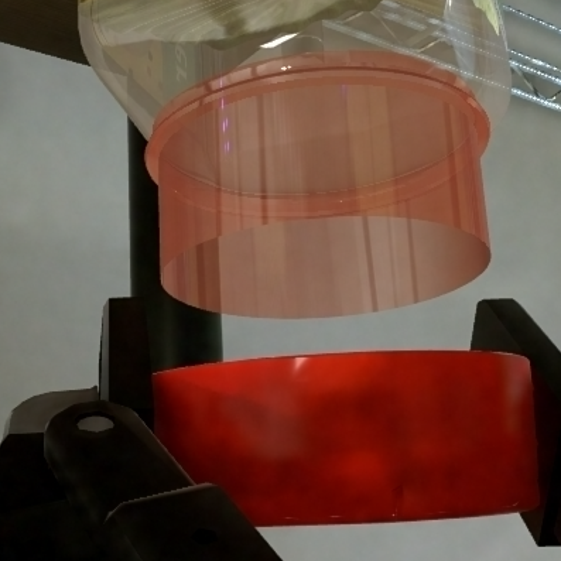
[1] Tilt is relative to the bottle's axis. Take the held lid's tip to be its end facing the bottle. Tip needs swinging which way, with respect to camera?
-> Away from the camera.

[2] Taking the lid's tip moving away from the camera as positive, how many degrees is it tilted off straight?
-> -7°
